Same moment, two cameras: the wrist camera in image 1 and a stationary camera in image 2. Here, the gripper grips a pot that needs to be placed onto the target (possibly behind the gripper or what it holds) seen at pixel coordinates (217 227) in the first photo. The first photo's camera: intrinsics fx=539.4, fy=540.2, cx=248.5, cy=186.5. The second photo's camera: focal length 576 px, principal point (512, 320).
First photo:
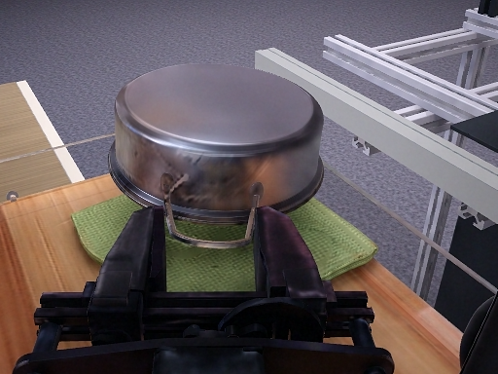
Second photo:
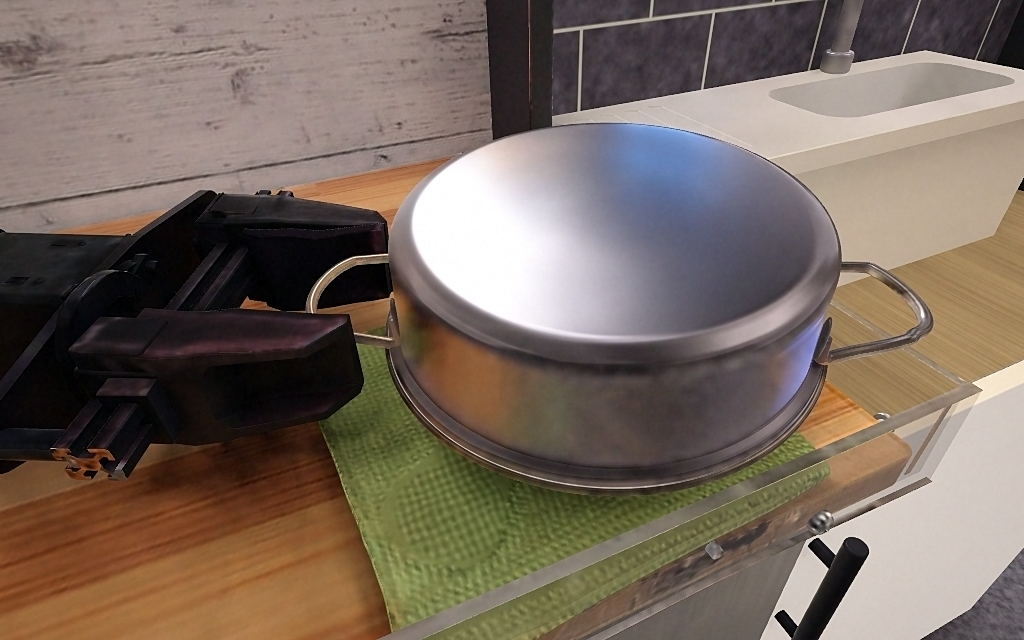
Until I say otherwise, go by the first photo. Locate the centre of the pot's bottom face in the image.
(216, 159)
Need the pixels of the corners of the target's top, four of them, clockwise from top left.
(62, 212), (251, 148), (386, 244), (162, 359)
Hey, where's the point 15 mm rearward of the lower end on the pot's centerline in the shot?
(218, 129)
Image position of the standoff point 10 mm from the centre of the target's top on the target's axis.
(216, 209)
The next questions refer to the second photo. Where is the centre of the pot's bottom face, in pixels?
(595, 314)
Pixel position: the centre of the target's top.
(528, 392)
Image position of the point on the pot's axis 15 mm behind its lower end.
(598, 262)
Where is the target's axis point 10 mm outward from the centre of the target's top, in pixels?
(527, 364)
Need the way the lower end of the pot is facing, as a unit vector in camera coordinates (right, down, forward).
[0.05, 0.74, 0.67]
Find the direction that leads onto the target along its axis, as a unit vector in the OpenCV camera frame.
[0.04, 0.80, 0.60]
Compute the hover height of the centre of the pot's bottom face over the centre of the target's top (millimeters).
26.2 mm
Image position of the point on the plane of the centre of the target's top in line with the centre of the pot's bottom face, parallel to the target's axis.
(590, 394)
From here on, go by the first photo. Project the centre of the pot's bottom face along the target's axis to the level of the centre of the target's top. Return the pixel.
(218, 206)
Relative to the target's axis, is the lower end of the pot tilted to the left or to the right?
left
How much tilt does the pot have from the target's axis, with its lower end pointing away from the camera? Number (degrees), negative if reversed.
0.8
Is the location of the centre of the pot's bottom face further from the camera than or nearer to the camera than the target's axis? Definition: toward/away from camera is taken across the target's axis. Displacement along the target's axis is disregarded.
further
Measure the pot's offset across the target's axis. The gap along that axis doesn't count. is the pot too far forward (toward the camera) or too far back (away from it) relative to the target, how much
too far back, 16.6 mm
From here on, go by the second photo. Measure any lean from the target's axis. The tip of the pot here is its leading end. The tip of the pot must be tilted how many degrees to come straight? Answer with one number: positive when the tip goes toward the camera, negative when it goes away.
+5.3°
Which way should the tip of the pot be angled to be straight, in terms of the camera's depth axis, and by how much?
Toward the camera, 5.3°
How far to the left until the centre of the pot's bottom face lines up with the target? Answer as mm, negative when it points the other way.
16.6
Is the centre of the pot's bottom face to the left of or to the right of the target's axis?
right
